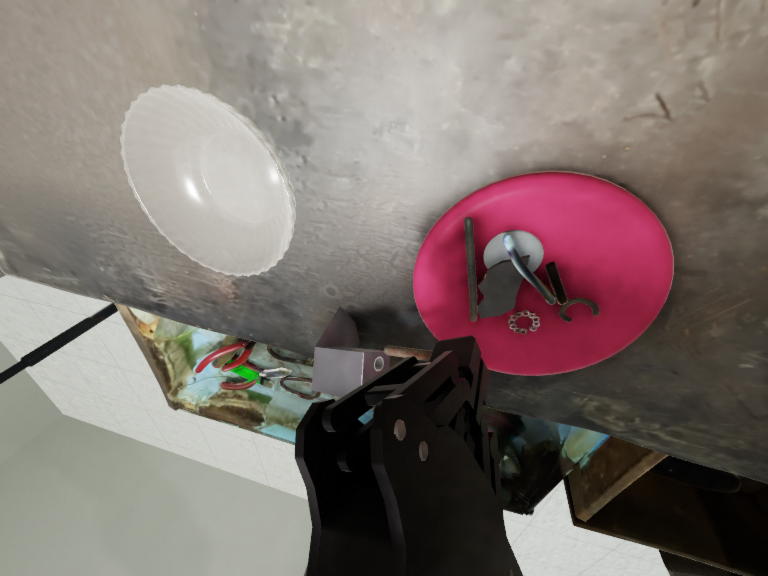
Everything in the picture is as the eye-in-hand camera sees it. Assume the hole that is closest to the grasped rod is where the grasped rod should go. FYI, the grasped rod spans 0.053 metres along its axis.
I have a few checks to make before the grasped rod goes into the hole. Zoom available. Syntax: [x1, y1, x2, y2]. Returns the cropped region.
[340, 280, 440, 380]
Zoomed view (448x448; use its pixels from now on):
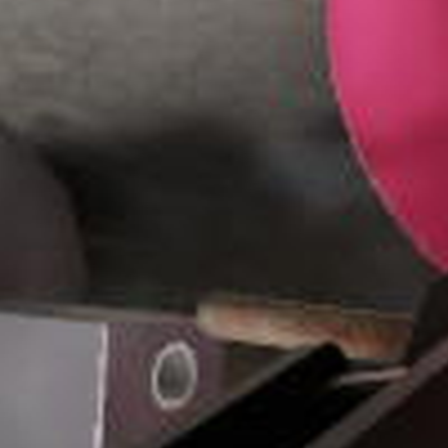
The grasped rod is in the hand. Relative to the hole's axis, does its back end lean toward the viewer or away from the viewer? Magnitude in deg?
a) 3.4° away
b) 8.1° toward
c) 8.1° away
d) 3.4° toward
b
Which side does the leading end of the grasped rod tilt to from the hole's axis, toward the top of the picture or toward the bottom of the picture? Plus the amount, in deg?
1.2° up
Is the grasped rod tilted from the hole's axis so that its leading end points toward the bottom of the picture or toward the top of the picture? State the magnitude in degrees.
1.2° up
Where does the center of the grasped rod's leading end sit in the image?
[202, 312]
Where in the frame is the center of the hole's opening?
[174, 376]
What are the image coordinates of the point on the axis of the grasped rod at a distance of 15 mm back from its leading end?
[297, 325]
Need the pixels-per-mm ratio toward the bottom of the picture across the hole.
8.5
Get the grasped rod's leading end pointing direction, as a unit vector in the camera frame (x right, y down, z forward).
[-0.70, 0.05, 0.71]
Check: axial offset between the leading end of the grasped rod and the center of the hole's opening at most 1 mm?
no
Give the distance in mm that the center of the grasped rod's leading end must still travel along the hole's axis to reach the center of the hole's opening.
5 mm
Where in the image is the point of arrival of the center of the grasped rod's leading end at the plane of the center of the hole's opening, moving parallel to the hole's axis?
[171, 309]
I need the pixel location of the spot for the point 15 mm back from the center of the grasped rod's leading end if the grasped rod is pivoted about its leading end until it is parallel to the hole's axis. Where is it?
[308, 323]
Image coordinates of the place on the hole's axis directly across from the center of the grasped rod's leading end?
[206, 380]
